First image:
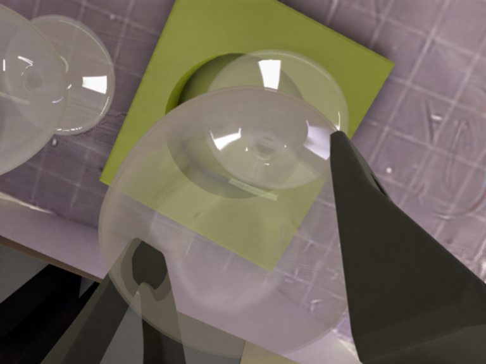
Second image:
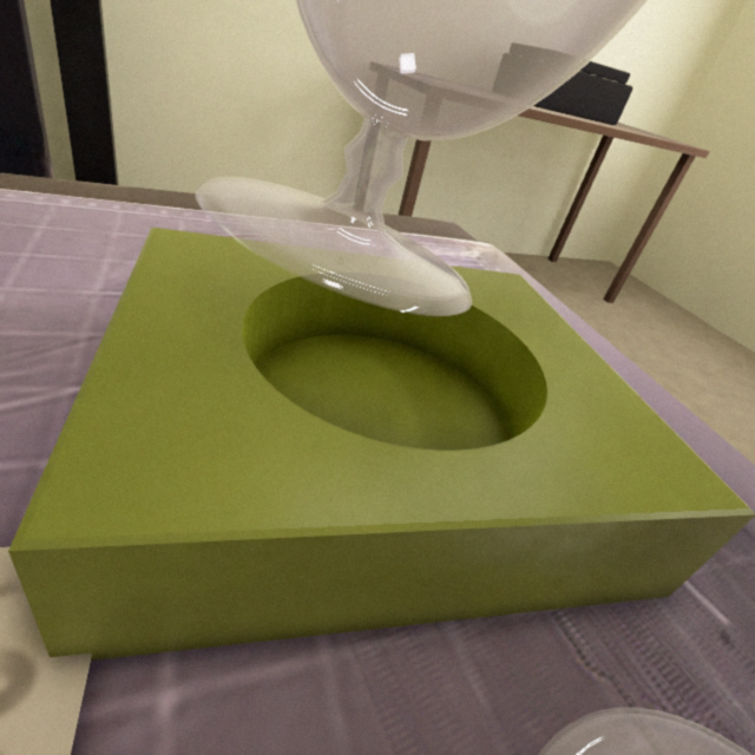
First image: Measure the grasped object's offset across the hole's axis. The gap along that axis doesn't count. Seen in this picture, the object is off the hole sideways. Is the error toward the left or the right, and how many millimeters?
Toward the right, 20.4 mm
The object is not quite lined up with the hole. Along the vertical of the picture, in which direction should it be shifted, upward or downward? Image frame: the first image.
Downward
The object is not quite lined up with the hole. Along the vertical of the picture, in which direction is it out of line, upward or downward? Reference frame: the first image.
Upward
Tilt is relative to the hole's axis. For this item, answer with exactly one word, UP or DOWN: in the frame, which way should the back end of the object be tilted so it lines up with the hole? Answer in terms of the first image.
UP
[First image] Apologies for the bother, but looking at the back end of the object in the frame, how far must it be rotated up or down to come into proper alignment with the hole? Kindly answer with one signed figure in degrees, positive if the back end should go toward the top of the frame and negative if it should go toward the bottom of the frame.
+11°
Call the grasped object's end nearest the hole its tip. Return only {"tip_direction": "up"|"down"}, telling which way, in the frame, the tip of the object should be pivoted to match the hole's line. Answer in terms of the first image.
{"tip_direction": "down"}
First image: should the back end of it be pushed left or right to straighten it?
right
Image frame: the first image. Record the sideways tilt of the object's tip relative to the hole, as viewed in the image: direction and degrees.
Right, 2°
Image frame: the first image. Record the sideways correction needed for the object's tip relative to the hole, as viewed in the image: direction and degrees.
Left, 2°
